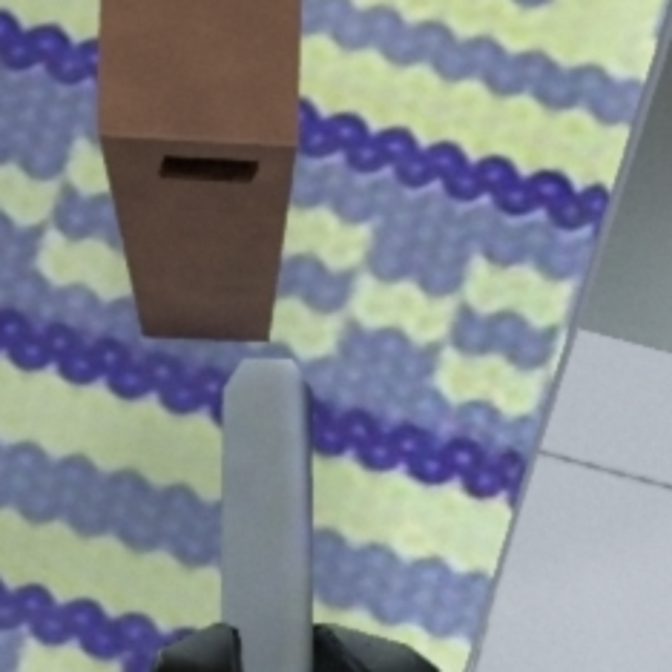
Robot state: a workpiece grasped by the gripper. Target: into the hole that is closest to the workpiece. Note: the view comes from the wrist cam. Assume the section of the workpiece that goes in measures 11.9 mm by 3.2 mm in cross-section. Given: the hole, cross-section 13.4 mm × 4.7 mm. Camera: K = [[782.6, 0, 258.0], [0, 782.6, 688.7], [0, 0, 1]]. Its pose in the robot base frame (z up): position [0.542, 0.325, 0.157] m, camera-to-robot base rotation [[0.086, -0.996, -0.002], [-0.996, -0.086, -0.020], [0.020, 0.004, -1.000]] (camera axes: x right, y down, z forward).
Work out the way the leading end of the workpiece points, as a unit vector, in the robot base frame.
[0.98, 0.08, 0.16]
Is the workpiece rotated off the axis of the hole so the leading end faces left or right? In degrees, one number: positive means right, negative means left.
-1
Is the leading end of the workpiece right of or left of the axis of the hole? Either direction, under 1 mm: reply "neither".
Right
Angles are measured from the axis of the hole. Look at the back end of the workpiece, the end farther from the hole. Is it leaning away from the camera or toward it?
Away
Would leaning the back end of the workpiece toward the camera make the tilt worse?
No
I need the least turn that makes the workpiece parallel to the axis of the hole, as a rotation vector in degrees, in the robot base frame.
[-1, 9, -1]
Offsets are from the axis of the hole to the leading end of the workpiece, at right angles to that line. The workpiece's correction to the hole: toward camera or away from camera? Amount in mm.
Away from camera, 9.7 mm.
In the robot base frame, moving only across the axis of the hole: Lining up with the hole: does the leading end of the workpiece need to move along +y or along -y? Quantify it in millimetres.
+y, 8.2 mm
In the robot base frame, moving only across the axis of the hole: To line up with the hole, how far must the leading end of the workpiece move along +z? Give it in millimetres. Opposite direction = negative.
-9.5
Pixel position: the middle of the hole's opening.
(208, 169)
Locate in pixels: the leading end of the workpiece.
(267, 359)
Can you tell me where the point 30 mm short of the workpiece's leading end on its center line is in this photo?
(266, 606)
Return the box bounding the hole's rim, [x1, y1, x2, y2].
[158, 156, 259, 182]
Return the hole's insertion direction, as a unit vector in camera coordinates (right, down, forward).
[0.02, -1.00, 0.00]
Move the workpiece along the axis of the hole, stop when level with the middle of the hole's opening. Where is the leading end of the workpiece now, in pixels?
(272, 120)
